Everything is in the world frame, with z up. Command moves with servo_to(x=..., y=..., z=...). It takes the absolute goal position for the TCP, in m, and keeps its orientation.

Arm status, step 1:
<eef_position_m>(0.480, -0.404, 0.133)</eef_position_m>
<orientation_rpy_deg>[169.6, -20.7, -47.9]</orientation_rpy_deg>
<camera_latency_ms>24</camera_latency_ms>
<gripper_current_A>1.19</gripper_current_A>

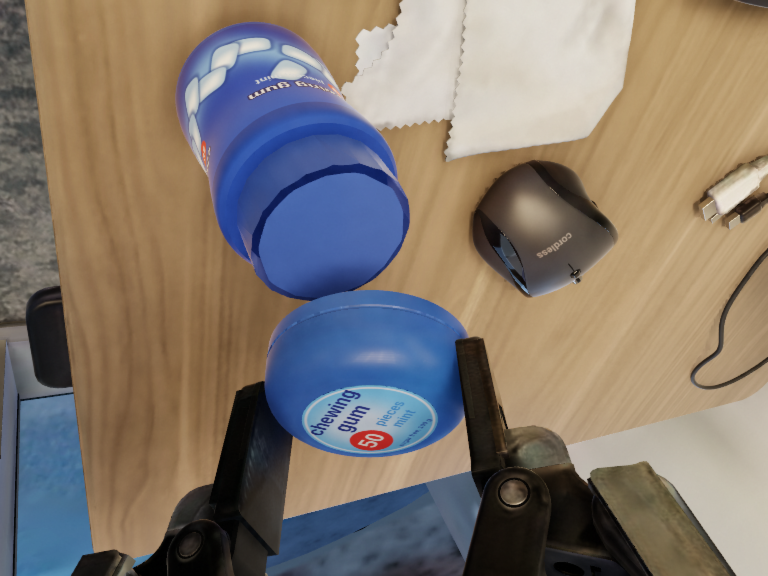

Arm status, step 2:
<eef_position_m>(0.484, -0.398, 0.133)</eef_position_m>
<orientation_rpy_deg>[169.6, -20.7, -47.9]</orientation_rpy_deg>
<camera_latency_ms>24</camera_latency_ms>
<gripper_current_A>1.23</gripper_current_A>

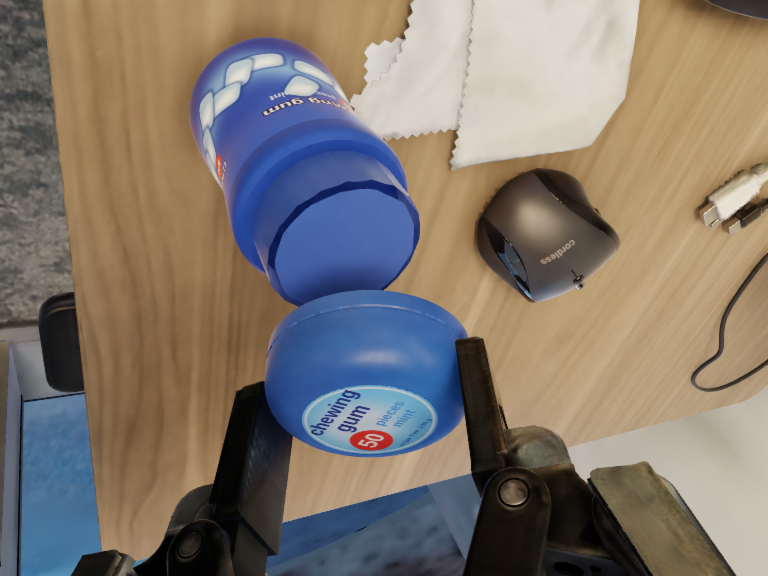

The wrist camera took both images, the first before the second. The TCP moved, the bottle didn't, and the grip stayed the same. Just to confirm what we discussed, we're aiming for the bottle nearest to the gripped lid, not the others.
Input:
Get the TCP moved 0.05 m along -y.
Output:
servo_to(x=0.484, y=-0.448, z=0.133)
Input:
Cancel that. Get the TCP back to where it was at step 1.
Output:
servo_to(x=0.480, y=-0.404, z=0.133)
